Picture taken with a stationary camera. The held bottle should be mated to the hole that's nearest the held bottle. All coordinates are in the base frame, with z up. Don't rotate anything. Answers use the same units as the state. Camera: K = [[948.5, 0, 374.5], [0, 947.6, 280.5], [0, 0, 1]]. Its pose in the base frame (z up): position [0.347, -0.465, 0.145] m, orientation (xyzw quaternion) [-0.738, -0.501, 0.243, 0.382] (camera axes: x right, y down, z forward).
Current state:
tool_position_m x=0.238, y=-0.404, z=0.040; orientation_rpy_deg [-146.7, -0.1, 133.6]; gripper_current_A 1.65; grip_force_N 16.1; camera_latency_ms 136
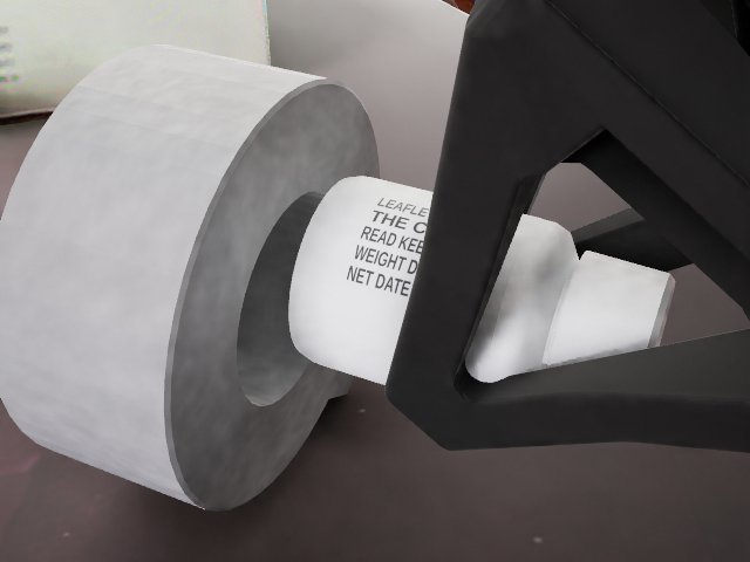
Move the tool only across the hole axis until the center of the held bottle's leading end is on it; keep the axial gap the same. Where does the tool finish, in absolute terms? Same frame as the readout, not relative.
x=0.240, y=-0.406, z=0.033
